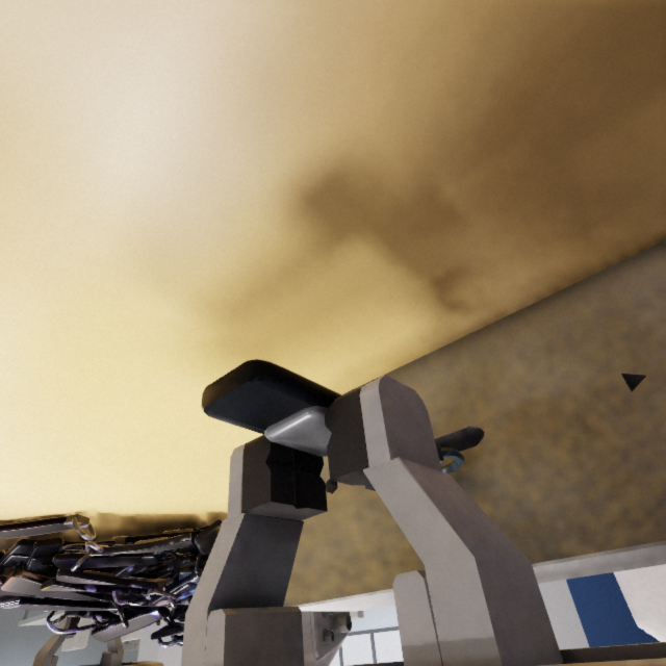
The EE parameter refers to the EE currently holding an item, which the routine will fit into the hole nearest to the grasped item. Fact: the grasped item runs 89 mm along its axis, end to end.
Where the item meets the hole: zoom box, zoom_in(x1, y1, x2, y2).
zoom_in(380, 400, 540, 560)
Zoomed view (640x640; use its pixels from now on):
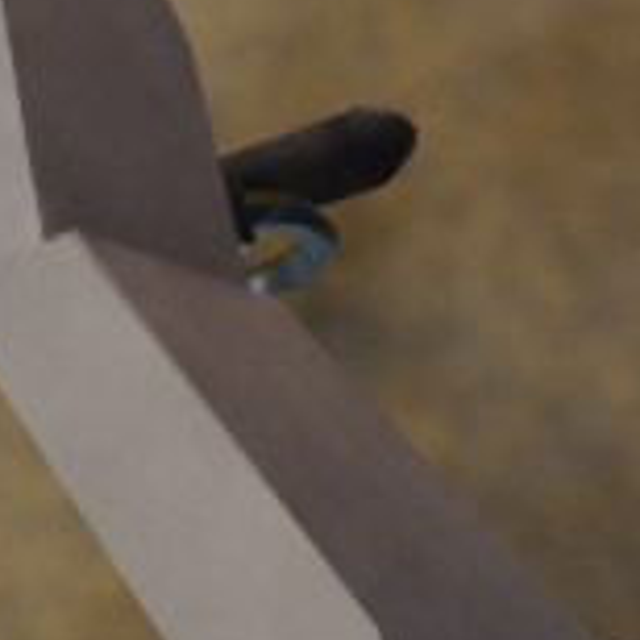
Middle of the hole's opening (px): (297, 171)
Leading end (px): (270, 284)
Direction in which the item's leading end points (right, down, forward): [0.65, 0.39, 0.65]
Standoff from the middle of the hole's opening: 2 mm
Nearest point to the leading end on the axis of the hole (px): (285, 164)
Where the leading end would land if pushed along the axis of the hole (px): (283, 290)
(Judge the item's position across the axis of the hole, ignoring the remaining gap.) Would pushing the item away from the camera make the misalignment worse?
No
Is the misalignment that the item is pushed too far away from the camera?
No
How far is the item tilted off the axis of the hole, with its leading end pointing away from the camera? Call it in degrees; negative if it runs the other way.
1.1
